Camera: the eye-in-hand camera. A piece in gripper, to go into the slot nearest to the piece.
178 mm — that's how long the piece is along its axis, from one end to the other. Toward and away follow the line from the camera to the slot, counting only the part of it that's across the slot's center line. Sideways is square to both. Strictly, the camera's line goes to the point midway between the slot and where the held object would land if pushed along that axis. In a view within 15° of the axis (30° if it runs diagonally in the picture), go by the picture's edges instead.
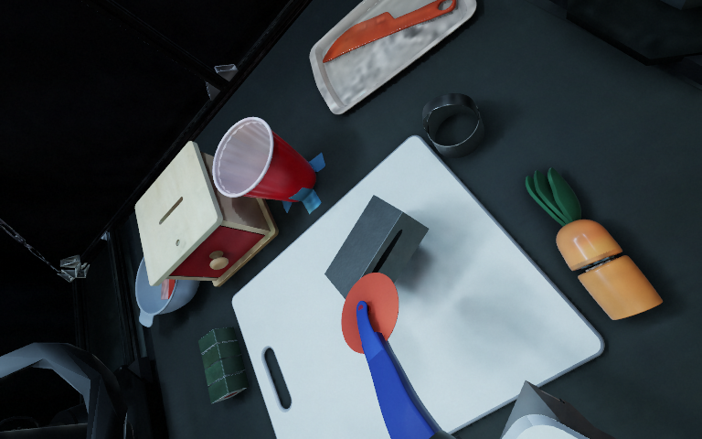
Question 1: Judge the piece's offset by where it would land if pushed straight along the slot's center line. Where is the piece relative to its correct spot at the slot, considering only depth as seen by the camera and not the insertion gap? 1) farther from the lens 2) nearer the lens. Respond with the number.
2

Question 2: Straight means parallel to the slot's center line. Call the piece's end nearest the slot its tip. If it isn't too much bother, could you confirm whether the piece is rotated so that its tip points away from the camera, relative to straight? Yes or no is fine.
Yes

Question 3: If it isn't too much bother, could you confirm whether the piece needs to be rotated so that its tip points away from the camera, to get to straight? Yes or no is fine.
No

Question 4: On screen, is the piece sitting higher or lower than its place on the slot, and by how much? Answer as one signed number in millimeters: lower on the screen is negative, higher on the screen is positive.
-32.6 mm

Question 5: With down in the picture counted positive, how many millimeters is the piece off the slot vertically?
32.6 mm

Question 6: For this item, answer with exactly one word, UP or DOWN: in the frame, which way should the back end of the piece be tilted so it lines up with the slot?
UP
